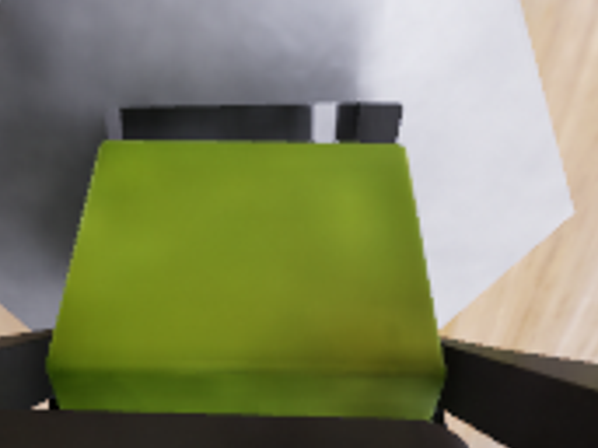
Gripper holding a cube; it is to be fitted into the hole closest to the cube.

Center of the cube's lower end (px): (250, 250)
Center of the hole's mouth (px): (250, 222)
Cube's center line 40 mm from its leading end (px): (245, 405)
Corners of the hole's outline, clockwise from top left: (104, 107), (405, 101), (360, 309), (128, 316)
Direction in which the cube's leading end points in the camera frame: [0.05, -0.77, 0.63]
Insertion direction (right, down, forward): [-0.05, -0.75, 0.66]
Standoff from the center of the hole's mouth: 9 mm
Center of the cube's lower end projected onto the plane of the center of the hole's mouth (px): (247, 223)
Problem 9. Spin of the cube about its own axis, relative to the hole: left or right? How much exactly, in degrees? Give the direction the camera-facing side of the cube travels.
Left, 2°
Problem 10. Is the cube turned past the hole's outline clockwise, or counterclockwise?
counterclockwise
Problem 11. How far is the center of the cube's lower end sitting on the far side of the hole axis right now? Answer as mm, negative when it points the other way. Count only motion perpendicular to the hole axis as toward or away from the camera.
0
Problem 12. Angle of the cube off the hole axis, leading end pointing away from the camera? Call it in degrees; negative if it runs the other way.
-1
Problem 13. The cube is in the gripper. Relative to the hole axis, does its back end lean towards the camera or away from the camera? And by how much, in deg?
Away, 1°
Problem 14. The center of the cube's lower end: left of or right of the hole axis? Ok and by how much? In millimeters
Left, 1 mm
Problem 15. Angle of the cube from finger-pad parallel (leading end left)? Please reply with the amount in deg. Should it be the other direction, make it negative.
0
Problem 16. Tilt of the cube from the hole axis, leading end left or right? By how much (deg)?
Right, 6°
